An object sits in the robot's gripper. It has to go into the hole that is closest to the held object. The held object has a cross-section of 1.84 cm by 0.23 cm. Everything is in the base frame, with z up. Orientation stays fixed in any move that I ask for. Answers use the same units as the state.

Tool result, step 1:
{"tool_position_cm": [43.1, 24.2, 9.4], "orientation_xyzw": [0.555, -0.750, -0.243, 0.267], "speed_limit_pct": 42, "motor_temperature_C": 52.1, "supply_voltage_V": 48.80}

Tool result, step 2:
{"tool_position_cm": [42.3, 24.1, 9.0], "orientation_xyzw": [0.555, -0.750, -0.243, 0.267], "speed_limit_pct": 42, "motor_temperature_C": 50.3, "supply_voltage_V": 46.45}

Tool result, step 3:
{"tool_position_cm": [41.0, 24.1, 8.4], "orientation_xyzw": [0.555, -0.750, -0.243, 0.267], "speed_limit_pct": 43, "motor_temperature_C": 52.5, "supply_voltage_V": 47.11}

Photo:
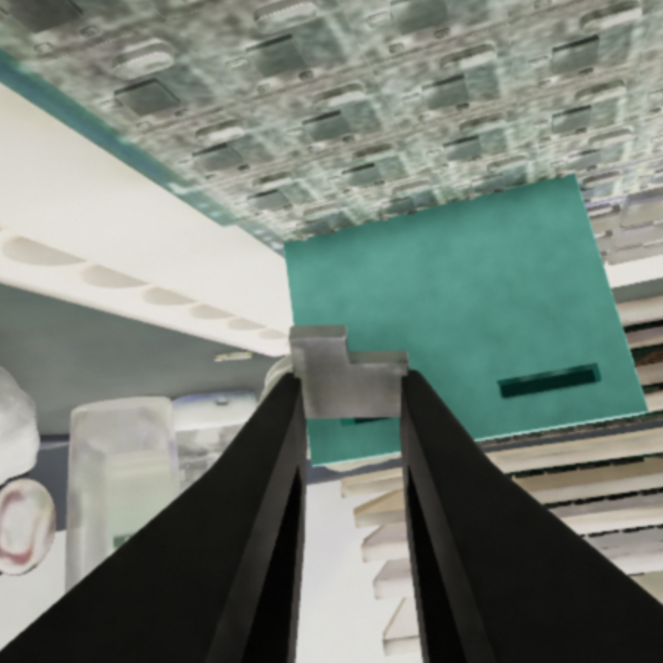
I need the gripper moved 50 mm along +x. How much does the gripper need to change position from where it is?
[5.0, 0.0, 0.0]
